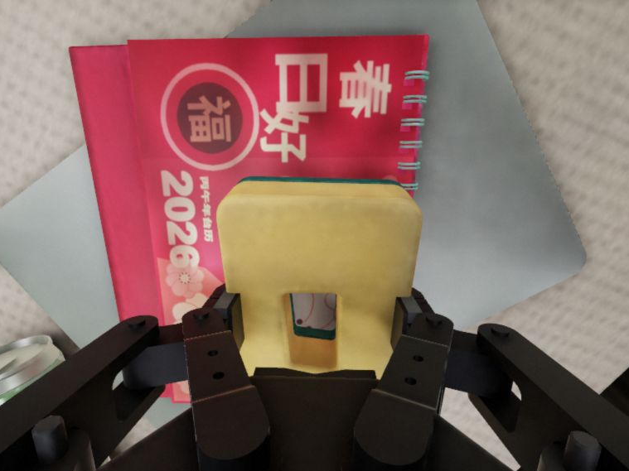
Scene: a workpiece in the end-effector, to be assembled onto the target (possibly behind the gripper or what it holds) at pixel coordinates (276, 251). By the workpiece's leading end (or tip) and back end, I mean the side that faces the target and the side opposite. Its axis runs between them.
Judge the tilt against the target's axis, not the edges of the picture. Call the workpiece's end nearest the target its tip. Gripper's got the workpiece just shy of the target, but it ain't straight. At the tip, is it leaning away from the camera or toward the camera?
Toward

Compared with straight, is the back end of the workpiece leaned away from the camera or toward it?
Away from the camera

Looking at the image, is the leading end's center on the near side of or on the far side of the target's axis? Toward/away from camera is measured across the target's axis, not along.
Far side

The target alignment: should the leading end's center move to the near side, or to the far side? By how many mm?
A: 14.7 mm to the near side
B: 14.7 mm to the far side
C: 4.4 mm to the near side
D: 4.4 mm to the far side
C

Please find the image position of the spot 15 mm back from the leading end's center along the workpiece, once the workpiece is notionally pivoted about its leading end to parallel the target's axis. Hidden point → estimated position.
x=316, y=307

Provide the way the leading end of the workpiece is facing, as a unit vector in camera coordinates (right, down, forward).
[0.02, -0.41, 0.91]

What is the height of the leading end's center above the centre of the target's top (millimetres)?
29.4 mm

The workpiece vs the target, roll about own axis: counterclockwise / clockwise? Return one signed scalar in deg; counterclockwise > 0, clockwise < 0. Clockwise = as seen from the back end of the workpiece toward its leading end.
-0.7

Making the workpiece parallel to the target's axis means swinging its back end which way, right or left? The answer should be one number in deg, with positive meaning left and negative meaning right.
+2.6

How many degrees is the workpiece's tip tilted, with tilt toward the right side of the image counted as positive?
-2.6°

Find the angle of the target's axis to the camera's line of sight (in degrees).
20.8 deg

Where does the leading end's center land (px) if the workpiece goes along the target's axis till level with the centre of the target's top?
x=319, y=269

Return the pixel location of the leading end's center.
x=317, y=292

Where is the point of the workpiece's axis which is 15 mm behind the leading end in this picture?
x=316, y=311

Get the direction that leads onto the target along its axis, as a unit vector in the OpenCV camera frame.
[0.04, -0.29, 0.96]

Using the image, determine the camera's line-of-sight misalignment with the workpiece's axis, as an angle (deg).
33.6 deg
